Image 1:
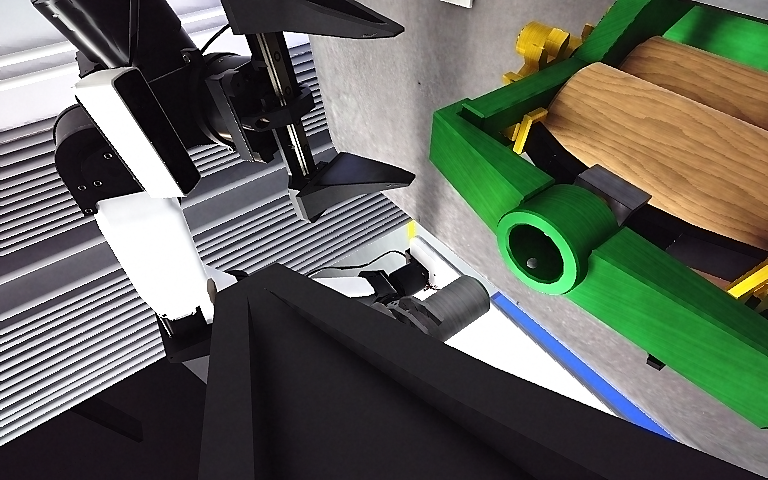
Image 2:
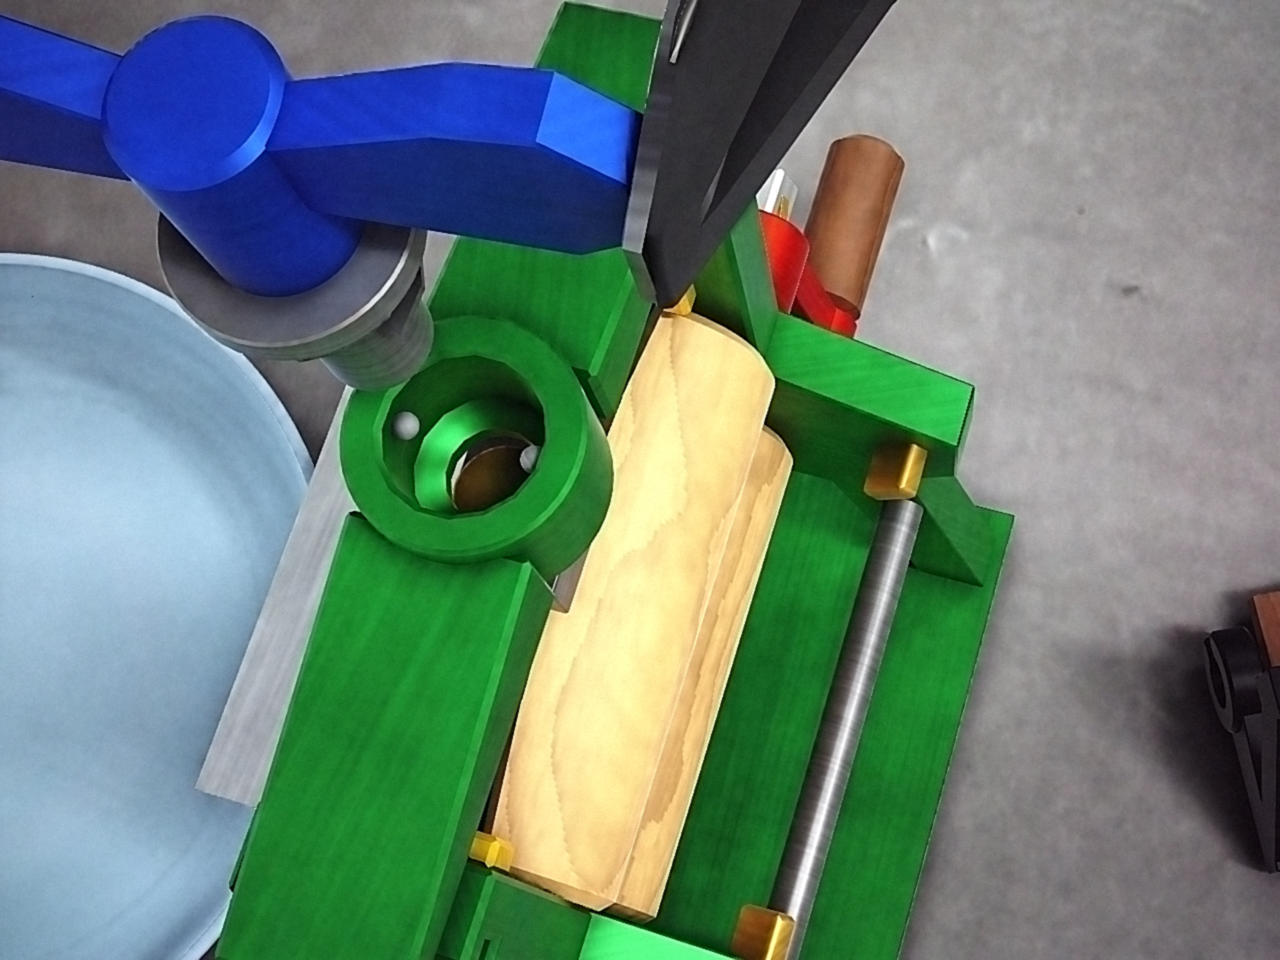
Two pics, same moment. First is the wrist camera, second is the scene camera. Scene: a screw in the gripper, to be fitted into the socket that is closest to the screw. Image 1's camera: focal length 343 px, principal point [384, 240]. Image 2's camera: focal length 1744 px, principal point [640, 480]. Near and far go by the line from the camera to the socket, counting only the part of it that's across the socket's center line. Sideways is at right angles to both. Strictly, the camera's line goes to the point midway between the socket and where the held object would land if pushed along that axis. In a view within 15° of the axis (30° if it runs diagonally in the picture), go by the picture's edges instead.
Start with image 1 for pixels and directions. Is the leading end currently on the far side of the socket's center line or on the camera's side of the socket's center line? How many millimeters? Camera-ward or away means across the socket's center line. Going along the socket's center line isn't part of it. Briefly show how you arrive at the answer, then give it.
Image 1: leading end at [478, 291], socket at [532, 253]
Image 2: leading end at [381, 341], socket at [461, 432]
Let g be the gap along the axis, d the offset away from image 1's camera, and s the offset downward in image 1
s ≈ -0.1 mm
In image 1 it looks 17.4 mm out along the axis: 0.78 g + 0.62 d = 17.4
In image 2 it looks 12.5 mm out along the axis: 0.41 g - 0.86 d + 0.3 s = 12.5
Solving: g = 24.6 mm, d = -2.9 mm
=> camera's side, 2.9 mm
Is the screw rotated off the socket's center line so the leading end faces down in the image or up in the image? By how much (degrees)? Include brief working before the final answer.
Leading end at [478, 291]
10 mm back along its center line: [450, 309]
If it were straight, that would be at [450, 309]
The difference has a component of 0.4 px up in the image
At about 3.85 px/mm, that's 0.4 / 3.85 = 0.1 mm
Its back end leans asin(0.1 / 10) = 1° that way, so its leading end points down in the image
=> down, 1°
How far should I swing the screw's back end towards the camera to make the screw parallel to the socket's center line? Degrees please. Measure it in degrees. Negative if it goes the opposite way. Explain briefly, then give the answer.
Leading end at [478, 291]
10 mm back along its center line: [450, 309]
If it were straight, that would be at [450, 309]
The difference has a component of 0.3 px away from the camera
At about 1.45 px/mm, that's 0.3 / 1.45 = 0.2 mm
Its back end leans asin(0.2 / 10) = 1° that way, so its leading end points towards the camera
=> 1
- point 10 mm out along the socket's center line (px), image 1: [509, 269]
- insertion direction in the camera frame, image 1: [0.82, -0.45, 0.34]
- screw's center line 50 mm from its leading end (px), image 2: [199, 110]
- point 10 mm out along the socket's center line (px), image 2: [439, 402]
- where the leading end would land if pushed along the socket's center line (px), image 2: [442, 420]
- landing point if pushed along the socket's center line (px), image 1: [537, 250]
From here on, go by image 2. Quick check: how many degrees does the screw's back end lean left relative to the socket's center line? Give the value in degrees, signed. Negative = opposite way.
-1
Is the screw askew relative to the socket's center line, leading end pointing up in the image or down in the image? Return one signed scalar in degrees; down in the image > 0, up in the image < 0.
-1
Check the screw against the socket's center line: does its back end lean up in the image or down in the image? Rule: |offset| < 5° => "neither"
neither
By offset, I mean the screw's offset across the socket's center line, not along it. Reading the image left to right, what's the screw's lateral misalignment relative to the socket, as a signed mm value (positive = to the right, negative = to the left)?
-2.4 mm
